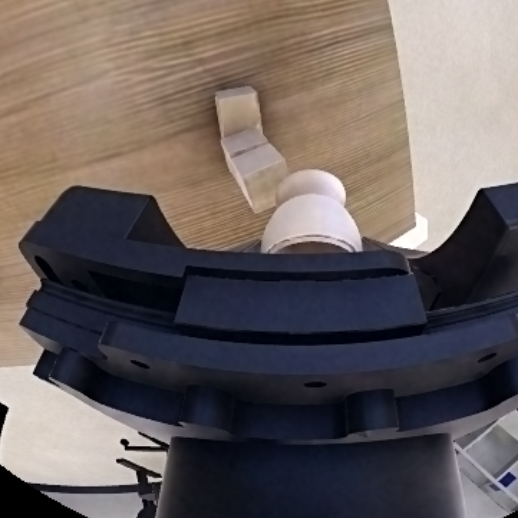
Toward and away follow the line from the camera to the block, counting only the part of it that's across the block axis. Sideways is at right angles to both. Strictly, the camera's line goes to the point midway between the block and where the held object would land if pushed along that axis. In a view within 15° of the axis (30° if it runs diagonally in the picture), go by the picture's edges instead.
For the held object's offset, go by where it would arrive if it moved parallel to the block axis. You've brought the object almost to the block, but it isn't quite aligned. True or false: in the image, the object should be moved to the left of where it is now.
True
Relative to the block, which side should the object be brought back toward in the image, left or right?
Left
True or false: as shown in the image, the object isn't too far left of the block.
True
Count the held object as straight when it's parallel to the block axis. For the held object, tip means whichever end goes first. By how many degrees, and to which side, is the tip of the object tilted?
24° to the right
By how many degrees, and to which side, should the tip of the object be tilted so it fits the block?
24° to the left
